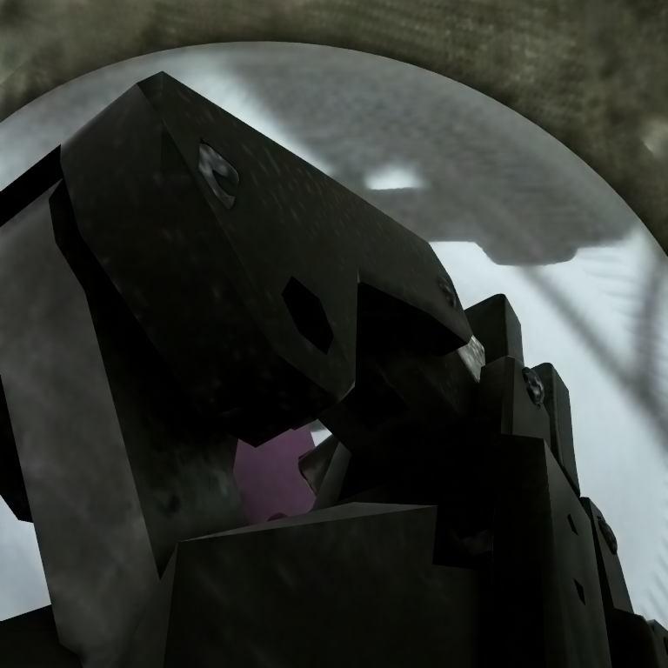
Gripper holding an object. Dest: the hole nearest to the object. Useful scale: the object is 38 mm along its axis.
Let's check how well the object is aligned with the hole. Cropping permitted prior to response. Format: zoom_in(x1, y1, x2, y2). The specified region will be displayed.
zoom_in(190, 370, 440, 620)
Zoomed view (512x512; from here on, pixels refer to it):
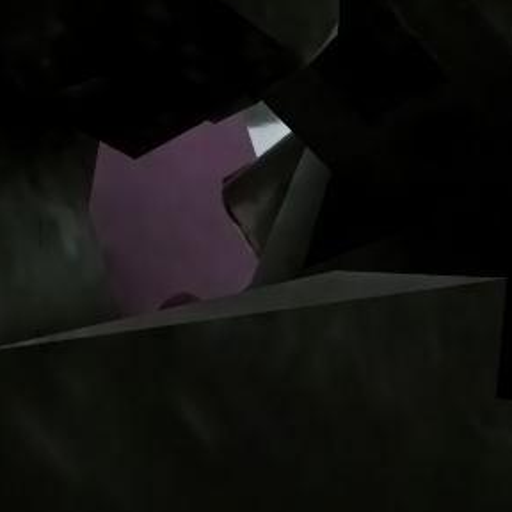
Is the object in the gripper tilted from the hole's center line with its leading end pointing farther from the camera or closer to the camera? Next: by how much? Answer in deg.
15.4 deg closer
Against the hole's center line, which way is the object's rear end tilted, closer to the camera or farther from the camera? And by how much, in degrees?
15.4 deg farther
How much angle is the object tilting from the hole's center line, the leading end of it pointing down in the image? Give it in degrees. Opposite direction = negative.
5.0
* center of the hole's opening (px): (211, 372)
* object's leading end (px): (260, 246)
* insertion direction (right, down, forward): [-0.80, 0.53, 0.28]
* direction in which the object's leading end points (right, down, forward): [-0.81, 0.58, 0.00]
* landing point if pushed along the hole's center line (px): (172, 299)
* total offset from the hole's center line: 8 mm
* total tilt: 16.2 deg
